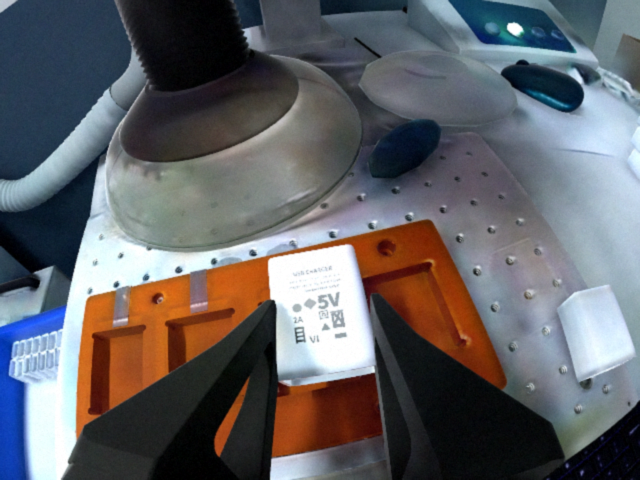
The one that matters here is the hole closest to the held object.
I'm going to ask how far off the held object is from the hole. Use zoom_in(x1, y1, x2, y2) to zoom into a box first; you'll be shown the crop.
zoom_in(190, 200, 460, 470)
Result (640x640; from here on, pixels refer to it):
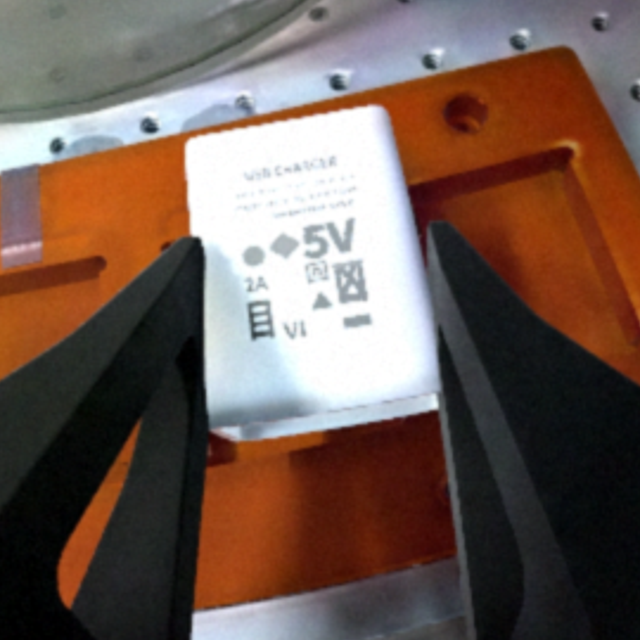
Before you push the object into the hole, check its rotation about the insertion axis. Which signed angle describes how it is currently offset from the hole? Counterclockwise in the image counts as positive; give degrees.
-4°
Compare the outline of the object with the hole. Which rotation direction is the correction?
Counterclockwise
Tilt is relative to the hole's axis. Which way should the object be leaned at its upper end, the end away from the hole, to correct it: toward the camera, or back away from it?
Back away from it
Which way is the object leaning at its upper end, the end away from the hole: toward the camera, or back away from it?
Toward the camera
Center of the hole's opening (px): (273, 329)
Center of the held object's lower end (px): (317, 296)
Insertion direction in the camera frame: [0.08, 0.59, 0.80]
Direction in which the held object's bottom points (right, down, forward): [0.09, 0.49, 0.86]
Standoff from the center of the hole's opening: 14.5 mm
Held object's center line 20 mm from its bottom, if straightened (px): (308, 247)
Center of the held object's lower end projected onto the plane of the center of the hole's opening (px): (322, 323)
